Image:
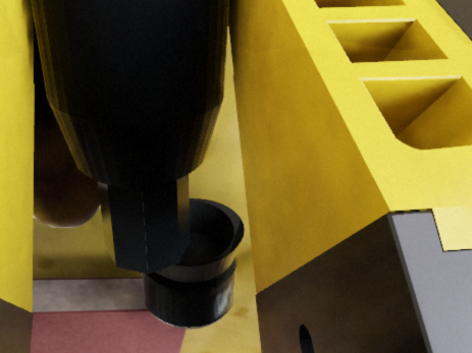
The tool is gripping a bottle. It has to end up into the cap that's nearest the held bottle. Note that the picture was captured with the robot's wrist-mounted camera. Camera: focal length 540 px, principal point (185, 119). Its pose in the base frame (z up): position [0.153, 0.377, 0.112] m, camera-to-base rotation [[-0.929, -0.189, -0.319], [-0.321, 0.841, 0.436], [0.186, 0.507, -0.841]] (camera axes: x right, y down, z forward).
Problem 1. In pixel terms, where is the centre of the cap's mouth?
(190, 230)
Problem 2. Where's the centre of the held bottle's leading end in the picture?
(147, 244)
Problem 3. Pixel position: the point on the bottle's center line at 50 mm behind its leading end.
(136, 29)
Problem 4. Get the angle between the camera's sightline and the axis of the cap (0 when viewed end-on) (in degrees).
47 degrees
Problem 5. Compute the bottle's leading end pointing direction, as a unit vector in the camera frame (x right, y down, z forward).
[0.01, 0.89, 0.45]
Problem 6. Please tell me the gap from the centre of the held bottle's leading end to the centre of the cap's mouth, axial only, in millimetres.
4.2 mm
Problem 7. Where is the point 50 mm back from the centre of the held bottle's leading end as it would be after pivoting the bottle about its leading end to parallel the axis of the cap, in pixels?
(141, 36)
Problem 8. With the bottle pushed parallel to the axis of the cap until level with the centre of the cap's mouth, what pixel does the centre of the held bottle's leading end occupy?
(148, 257)
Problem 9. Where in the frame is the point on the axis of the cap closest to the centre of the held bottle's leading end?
(190, 216)
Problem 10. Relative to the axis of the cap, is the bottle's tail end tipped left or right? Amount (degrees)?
left, 1 degree
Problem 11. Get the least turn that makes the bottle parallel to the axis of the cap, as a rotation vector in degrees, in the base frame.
[-4, -1, -1]
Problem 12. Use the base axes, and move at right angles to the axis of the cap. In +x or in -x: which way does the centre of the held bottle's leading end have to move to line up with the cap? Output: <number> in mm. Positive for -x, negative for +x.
10.7
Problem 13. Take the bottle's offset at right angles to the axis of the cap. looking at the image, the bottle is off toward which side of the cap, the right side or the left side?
the left side
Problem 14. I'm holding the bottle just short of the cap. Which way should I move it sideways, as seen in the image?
Right.
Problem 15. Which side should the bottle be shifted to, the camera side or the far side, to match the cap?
The far side, 9.0 mm.
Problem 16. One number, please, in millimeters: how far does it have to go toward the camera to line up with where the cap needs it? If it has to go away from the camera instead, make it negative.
-9.0 mm
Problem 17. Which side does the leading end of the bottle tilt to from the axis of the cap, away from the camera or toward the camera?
toward
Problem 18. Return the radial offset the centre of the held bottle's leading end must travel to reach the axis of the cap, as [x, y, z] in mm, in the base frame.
[-10.7, -3.6, -7.3]
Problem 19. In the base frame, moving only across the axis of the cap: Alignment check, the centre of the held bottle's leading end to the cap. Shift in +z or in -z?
-z
